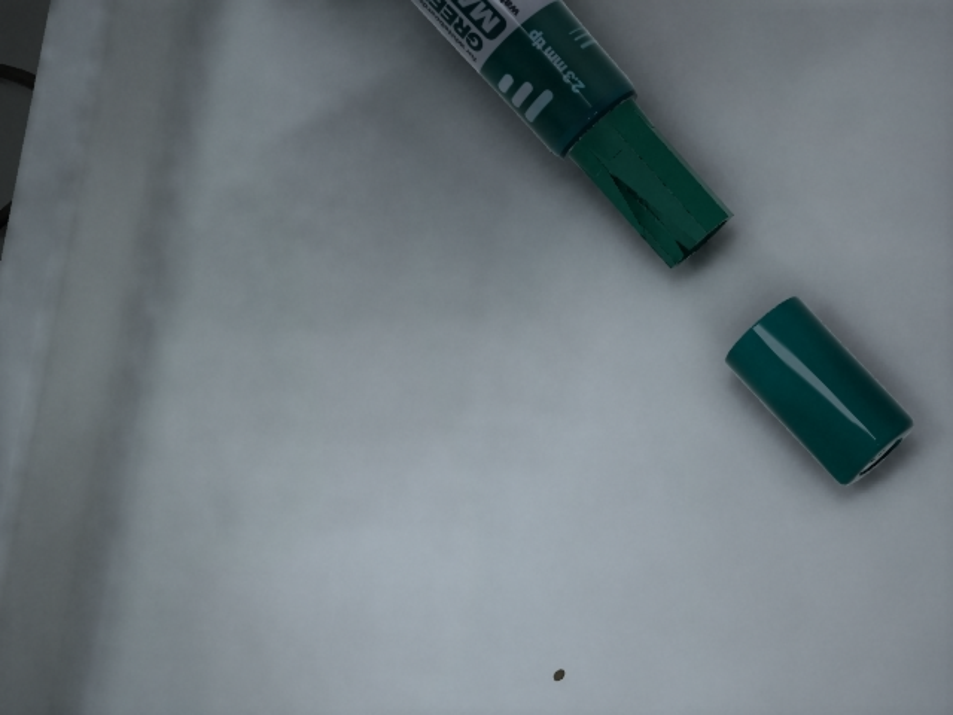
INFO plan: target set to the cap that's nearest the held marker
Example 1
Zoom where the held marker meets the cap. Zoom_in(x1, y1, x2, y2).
zoom_in(470, 0, 870, 400)
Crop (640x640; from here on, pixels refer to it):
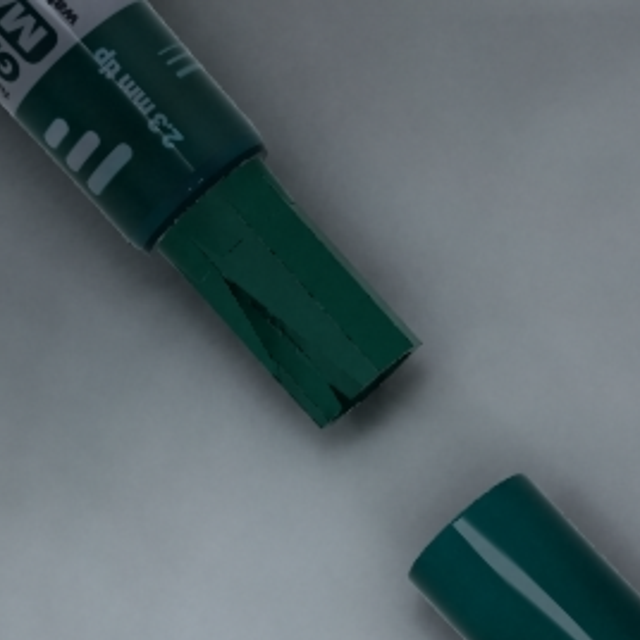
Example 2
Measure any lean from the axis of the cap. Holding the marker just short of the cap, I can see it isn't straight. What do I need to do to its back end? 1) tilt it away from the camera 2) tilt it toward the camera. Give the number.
1
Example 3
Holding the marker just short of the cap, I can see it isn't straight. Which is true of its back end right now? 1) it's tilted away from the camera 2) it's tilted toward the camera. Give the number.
2
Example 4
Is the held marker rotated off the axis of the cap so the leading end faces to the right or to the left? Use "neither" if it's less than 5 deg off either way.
neither
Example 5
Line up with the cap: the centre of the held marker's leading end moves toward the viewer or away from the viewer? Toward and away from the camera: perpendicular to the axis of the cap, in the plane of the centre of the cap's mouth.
toward
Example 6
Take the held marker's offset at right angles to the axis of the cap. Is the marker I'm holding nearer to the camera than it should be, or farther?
It's farther than it should be.
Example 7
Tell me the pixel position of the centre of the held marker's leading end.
(371, 386)
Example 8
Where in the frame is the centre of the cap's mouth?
(467, 526)
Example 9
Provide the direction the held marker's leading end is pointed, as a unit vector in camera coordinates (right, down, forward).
[0.65, 0.75, -0.10]
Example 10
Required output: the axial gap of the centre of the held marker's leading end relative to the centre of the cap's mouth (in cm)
2.03 cm
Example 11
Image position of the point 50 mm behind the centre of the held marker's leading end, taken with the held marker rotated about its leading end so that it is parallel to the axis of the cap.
(90, 87)
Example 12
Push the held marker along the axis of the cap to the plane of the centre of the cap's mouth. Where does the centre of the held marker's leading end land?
(490, 512)
